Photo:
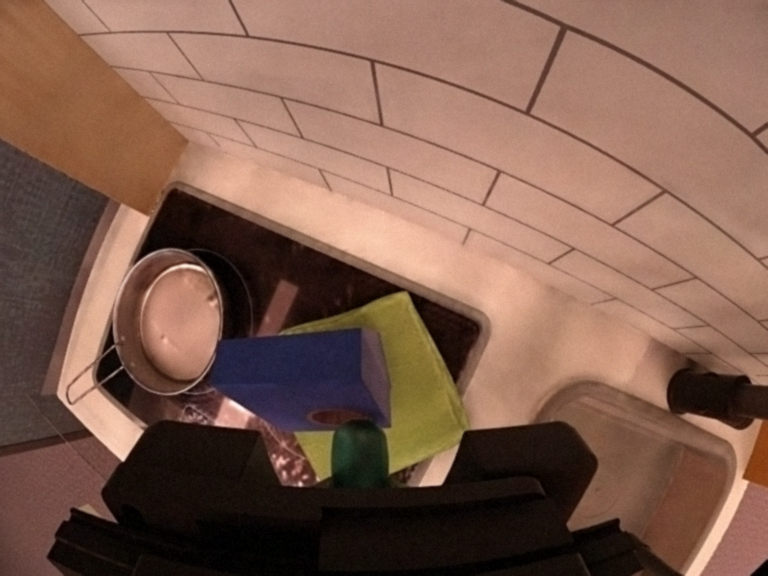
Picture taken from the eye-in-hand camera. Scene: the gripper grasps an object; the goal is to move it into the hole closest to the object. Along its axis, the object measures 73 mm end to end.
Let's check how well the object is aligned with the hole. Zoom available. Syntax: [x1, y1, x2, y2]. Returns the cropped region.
[260, 370, 410, 520]
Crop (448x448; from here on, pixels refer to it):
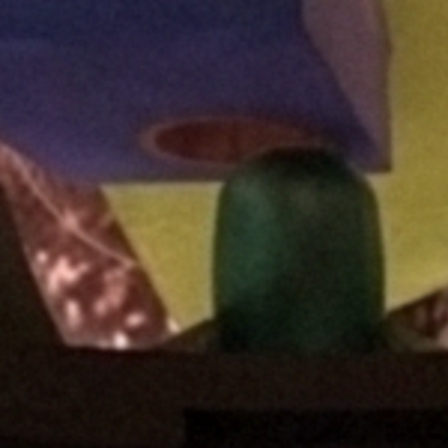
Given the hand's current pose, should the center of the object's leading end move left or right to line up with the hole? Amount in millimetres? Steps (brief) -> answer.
Leading end at (296, 145), hole at (236, 144)
Gap along the axis ≈ 0.9 mm
Pushed straight in, it lands at (296, 140)
Its miss has a component of 59.6 px right
Scale that way ≈ 6.27 px/mm
Offset = 59.6 / 6.27 = 9.5 mm
Answer: 9.5 mm left
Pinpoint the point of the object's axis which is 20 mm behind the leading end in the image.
(295, 268)
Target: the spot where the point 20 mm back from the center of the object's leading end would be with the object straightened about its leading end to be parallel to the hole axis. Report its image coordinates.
(297, 268)
